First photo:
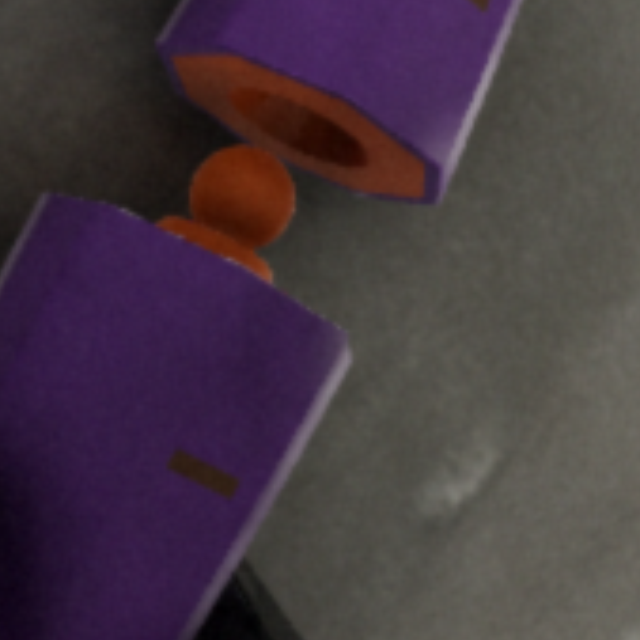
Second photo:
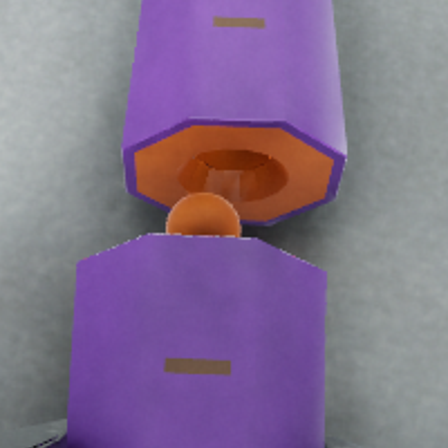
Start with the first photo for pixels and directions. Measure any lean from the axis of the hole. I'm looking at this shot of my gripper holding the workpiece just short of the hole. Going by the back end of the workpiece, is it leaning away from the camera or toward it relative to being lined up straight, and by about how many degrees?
Toward the camera, 2°

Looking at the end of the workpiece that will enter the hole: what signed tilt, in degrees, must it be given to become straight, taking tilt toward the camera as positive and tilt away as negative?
2°

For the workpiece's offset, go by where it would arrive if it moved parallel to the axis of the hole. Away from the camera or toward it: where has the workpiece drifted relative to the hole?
Toward it

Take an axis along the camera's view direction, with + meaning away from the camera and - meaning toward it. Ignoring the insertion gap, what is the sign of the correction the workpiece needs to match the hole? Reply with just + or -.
+

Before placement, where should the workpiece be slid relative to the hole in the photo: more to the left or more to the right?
It should be slid more to the right.
